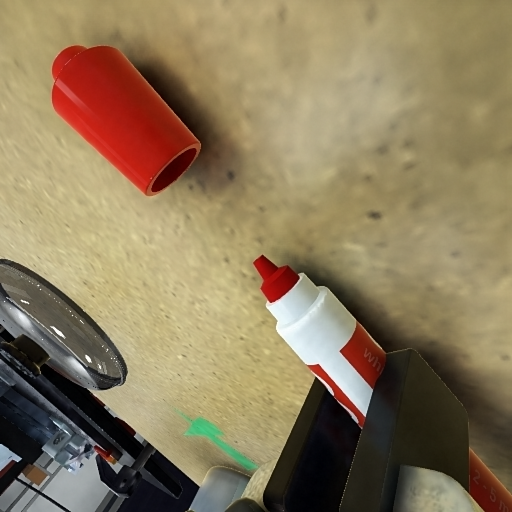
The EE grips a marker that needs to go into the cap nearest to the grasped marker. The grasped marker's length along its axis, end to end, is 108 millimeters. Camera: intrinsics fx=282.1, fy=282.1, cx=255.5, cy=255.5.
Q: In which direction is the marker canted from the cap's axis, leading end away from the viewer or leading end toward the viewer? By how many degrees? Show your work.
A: If it were straight, the marker would be seen about 99° from end-on
It's seen about 93° from end-on
Its rear end leans 99 - 93 = 6° toward the viewer, so its leading end points away from the viewer
=> 6° away

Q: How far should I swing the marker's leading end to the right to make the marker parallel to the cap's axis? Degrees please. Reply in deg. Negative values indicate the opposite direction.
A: -3

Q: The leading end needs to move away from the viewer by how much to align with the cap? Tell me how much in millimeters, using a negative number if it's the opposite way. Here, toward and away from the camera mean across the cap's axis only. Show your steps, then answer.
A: Leading end at (257, 258), cap at (174, 170)
Gap along the axis ≈ 27.2 mm
Pushed straight in, it lands at (175, 174)
Its miss has a component of 3.4 px away from the viewer
Scale that way ≈ 1.14 px/mm
Offset = 3.4 / 1.14 = 3.0 mm
=> -3.0
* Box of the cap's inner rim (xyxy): [151, 148, 196, 192]
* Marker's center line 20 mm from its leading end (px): (311, 319)
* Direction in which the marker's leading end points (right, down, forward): [-0.66, -0.75, -0.05]
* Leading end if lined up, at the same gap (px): (260, 259)
